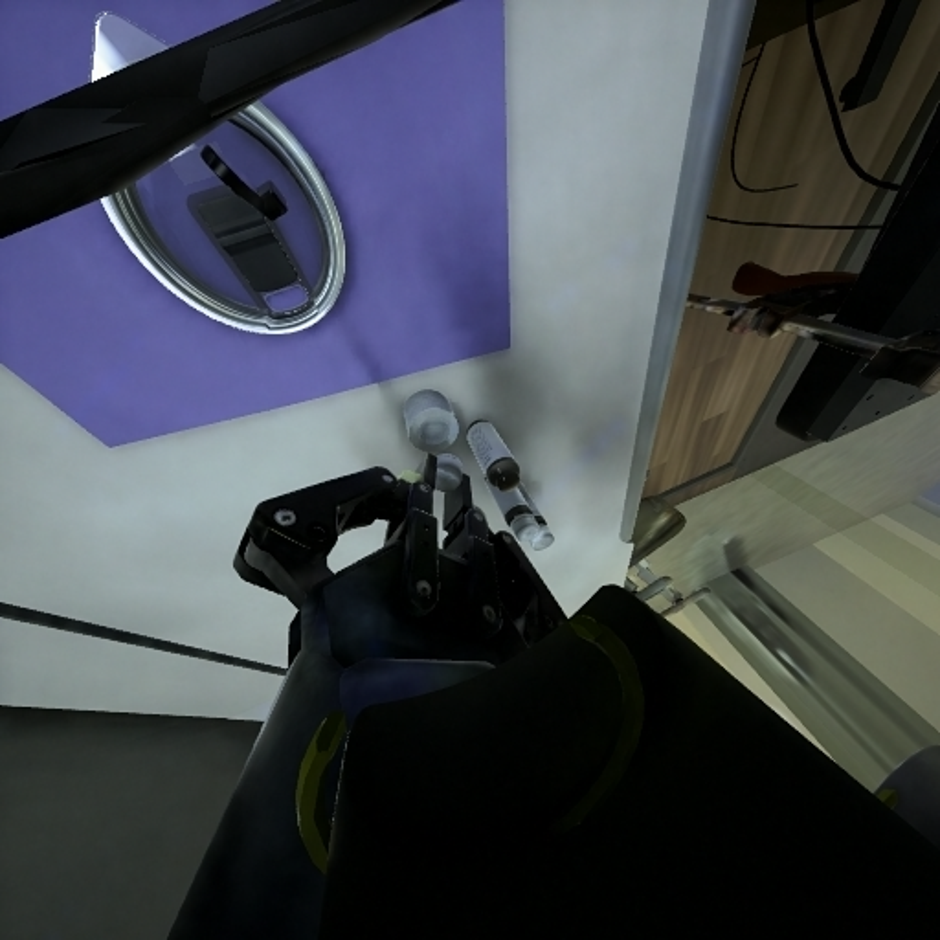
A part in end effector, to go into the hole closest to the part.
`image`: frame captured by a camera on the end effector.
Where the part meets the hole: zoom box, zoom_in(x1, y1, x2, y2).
zoom_in(350, 370, 540, 560)
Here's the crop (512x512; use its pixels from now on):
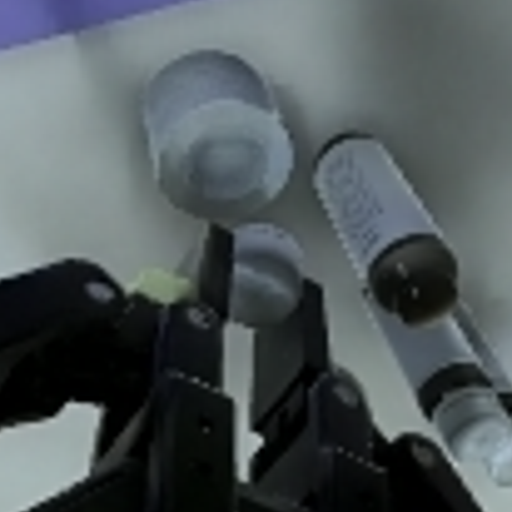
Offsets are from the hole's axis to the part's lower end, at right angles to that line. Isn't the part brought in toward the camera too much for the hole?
No
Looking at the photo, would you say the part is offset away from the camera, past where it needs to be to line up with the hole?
Yes
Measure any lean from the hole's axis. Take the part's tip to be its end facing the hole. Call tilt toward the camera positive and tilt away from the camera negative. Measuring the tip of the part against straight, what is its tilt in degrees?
-12°
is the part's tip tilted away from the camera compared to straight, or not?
yes
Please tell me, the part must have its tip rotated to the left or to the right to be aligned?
To the left.
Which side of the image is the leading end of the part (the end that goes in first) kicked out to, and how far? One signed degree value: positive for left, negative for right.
-12°
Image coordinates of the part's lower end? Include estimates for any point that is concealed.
(259, 261)
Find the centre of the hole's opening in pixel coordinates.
(226, 164)
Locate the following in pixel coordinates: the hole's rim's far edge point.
(238, 197)
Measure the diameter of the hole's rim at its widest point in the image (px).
86
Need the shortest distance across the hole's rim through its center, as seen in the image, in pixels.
72
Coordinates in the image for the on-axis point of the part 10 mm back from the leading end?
(257, 284)
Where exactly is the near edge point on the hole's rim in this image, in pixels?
(214, 129)
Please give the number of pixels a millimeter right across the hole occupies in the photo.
3.9
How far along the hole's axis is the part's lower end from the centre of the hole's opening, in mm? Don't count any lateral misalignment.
28.4 mm
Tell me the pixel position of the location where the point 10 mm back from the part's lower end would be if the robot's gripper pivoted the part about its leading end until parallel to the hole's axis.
(268, 288)
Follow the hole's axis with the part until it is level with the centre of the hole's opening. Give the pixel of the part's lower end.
(235, 196)
